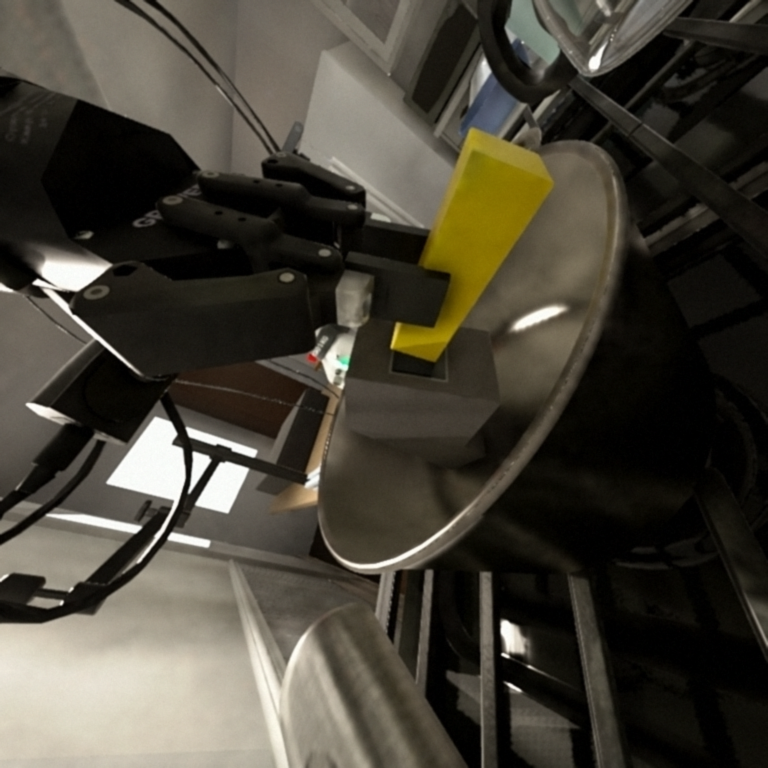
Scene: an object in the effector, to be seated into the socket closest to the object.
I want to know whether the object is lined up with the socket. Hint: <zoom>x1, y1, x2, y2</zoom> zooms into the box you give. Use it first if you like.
<zoom>210, 60, 580, 430</zoom>
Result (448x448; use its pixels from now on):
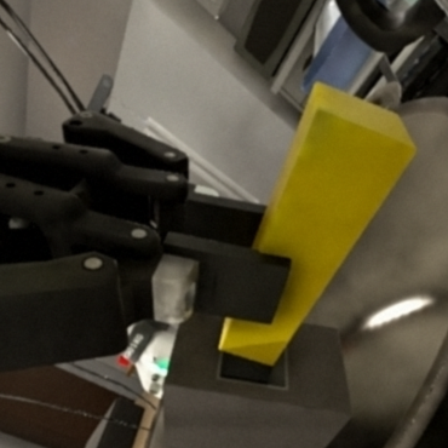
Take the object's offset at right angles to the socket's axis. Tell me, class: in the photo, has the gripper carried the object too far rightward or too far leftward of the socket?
It has carried it too far leftward.
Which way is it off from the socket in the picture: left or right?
Left
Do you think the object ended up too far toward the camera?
No
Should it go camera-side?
Yes.
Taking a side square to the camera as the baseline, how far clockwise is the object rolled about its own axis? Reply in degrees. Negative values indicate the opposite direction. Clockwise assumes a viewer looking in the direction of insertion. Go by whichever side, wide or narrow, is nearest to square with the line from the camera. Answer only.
-13
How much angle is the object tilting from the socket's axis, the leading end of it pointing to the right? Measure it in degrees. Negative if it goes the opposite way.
-9
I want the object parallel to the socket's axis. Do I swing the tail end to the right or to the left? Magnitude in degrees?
Left, 9°
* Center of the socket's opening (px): (253, 356)
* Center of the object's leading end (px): (248, 336)
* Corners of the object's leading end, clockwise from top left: (227, 309), (275, 325), (272, 366), (218, 350)
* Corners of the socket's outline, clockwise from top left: (225, 329), (284, 338), (285, 387), (219, 377)
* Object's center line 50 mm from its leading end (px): (302, 231)
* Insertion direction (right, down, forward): [-0.10, 0.59, 0.80]
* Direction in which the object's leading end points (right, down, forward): [-0.24, 0.53, 0.81]
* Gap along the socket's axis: 8 mm
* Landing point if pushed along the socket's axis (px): (245, 349)
